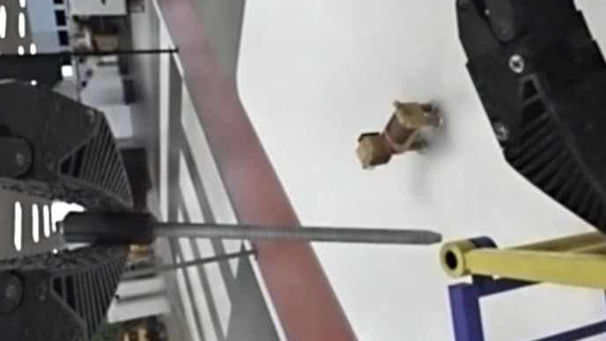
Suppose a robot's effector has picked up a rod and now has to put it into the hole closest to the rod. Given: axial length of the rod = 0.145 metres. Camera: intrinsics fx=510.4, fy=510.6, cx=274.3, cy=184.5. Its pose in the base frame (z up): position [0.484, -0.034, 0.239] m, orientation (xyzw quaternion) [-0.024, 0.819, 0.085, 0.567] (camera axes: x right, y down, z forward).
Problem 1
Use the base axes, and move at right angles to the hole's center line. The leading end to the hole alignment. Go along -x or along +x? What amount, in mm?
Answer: -x, 1.7 mm
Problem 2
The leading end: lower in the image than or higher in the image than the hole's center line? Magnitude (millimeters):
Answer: higher, 8.9 mm
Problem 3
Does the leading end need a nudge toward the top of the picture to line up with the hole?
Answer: no
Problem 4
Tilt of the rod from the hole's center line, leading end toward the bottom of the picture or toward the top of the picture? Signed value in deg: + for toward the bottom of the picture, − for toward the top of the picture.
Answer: 12.5
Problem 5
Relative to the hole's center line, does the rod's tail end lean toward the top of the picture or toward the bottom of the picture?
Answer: up
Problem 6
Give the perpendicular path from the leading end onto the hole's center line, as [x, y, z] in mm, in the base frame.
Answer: [-1.7, 8.9, 0.0]
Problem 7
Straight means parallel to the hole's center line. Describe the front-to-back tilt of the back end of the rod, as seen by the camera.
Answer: Leaning away from the camera
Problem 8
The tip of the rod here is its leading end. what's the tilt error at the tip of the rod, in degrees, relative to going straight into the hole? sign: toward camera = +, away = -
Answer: +20.3°
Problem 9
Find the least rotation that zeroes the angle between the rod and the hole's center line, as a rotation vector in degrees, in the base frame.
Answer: [-5, -23, 0]
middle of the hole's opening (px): (450, 260)
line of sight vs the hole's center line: 52.6°
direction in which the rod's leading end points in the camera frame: [1.00, 0.03, -0.04]
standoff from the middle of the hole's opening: 3.2 mm
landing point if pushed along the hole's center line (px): (447, 236)
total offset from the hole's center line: 9.0 mm
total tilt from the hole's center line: 23.7°
